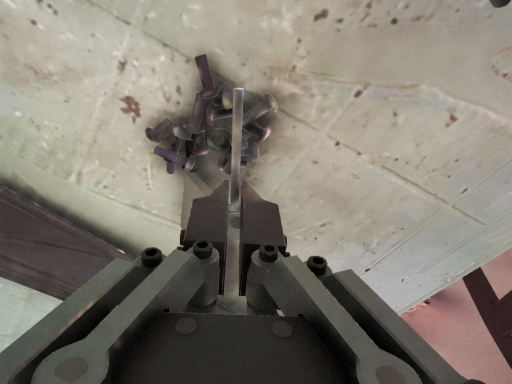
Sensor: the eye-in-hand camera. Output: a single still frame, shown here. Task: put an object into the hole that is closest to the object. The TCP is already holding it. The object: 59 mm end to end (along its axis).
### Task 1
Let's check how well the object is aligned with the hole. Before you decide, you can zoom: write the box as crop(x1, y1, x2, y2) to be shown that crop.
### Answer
crop(190, 150, 290, 250)
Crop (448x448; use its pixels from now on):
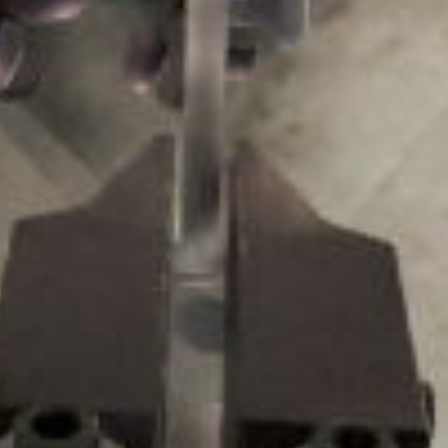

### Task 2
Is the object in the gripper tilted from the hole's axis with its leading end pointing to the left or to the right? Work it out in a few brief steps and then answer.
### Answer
Leading end at (196, 274)
30 mm back along its center line: (204, 28)
If it were straight, that would be at (247, 39)
The difference has a component of 44.3 px to the left
At about 11.06 px/mm, that's 44.3 / 11.06 = 4.0 mm
Its tail end leans asin(4.0 / 30) = 8° that way, so its leading end points to the right
Final answer: right
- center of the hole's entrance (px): (211, 325)
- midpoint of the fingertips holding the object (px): (202, 153)
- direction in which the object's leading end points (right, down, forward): [-0.06, 0.78, 0.63]
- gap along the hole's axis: 7.2 mm
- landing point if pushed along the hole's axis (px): (185, 323)
